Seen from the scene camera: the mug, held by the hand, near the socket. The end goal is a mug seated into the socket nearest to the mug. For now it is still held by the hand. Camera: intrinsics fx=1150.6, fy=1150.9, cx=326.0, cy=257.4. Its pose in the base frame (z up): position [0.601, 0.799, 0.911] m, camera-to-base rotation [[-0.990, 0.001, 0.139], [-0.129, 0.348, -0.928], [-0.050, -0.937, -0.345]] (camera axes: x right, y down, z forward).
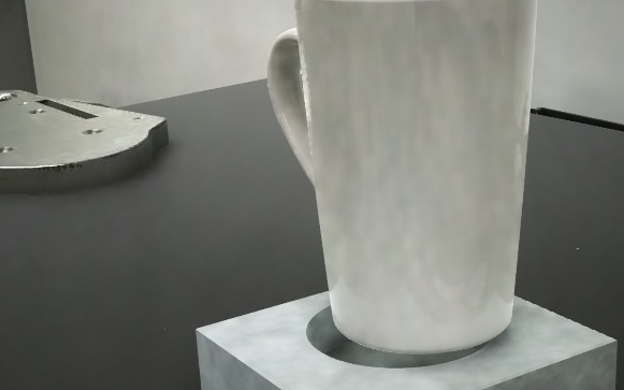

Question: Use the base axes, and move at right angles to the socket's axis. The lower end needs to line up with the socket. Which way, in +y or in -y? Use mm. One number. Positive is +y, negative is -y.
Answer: 2.4
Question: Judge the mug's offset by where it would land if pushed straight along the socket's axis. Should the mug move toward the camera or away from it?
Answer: toward
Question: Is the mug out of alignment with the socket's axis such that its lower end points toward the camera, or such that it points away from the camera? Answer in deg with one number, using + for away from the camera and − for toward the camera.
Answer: 1
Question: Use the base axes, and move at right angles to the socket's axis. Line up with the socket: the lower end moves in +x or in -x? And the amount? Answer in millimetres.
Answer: +x, 8.2 mm
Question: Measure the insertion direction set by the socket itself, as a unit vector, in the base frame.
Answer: [0.00, 0.00, -1.00]
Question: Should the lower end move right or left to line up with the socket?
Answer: Left
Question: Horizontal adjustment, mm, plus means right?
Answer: -8.3 mm
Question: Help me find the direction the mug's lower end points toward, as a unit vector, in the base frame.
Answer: [0.00, -0.01, -1.00]
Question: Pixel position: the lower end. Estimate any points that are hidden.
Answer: (421, 316)
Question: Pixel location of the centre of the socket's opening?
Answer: (400, 326)
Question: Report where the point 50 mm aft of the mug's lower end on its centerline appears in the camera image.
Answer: (418, 193)
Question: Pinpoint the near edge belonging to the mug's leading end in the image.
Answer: (423, 355)
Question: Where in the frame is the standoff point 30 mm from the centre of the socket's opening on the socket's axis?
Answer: (398, 253)
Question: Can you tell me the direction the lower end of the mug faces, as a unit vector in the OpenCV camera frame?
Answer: [0.05, 0.93, 0.36]
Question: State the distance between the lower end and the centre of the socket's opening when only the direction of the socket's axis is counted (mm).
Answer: 3.1 mm
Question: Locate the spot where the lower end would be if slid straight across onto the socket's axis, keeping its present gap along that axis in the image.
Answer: (400, 319)
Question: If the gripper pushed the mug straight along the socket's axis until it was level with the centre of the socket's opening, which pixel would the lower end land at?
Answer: (422, 324)
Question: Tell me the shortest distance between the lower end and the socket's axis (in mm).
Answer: 8.5 mm
